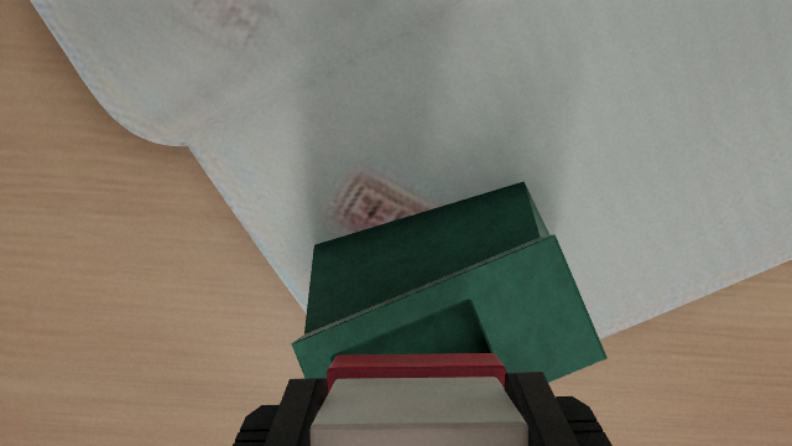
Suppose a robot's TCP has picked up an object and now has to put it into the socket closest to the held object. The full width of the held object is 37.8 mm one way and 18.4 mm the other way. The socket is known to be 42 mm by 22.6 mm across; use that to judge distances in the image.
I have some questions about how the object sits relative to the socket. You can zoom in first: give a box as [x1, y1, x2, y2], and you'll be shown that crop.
[230, 86, 590, 446]
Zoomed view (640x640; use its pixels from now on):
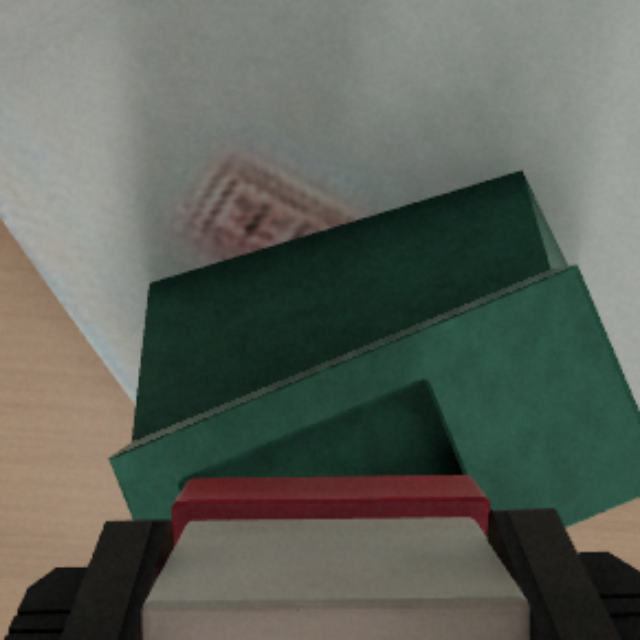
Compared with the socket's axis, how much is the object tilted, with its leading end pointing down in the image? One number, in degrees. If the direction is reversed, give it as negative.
-1.1
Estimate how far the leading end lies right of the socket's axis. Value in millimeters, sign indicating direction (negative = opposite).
0.1
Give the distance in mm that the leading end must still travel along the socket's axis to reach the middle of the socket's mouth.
Unclear when looking along the axis: probably 23 to 47 mm. A look from the side would settle it.
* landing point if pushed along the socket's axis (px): [330, 512]
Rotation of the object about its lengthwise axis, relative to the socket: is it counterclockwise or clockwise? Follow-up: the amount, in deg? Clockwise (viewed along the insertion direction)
21.6 degrees clockwise
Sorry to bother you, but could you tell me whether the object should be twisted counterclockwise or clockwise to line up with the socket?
Counterclockwise
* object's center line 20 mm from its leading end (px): [331, 576]
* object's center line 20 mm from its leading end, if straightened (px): [331, 573]
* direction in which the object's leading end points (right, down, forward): [0.02, 0.02, 1.00]
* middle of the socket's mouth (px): [329, 497]
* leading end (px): [330, 545]
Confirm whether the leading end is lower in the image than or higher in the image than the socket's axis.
lower
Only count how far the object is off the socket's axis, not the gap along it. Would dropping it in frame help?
No
